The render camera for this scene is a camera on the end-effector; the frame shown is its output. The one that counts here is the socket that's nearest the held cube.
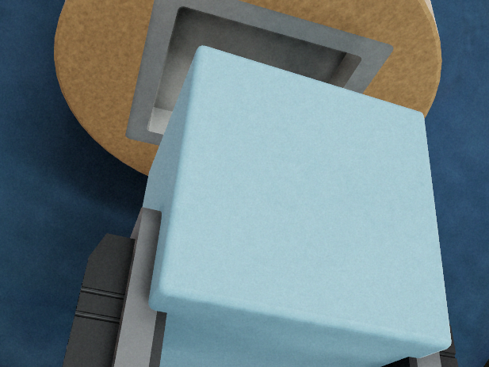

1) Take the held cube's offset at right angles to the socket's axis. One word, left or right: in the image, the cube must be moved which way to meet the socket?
left
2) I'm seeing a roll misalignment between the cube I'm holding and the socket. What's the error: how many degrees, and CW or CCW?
2.0° CW
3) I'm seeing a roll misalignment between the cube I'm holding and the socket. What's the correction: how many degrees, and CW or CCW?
2.0° CCW
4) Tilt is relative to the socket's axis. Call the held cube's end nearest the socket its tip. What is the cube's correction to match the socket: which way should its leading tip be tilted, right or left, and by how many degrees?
Left, 1.8 degrees
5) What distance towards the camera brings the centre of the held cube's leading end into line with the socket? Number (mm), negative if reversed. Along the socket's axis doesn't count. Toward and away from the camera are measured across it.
-16.9
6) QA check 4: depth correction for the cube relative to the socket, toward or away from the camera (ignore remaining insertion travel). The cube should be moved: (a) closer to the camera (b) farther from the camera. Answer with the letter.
b
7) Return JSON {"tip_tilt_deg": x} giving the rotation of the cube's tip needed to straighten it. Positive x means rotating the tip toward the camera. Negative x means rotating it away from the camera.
{"tip_tilt_deg": -3.5}
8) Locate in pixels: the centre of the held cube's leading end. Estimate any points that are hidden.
x=271, y=144
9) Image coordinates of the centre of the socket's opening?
x=244, y=97
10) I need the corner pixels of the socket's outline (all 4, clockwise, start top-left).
x=179, y=5, x=363, y=57, x=292, y=164, x=146, y=130
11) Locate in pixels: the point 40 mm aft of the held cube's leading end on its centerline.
x=262, y=306
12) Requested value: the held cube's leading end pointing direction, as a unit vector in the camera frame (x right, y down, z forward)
[0.08, -0.86, 0.51]
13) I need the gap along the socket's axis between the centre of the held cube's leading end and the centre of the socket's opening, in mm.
31.4 mm
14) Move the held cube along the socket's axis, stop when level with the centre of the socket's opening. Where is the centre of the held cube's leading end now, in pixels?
x=273, y=54
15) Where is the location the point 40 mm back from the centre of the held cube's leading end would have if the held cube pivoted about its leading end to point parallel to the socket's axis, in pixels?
x=269, y=302
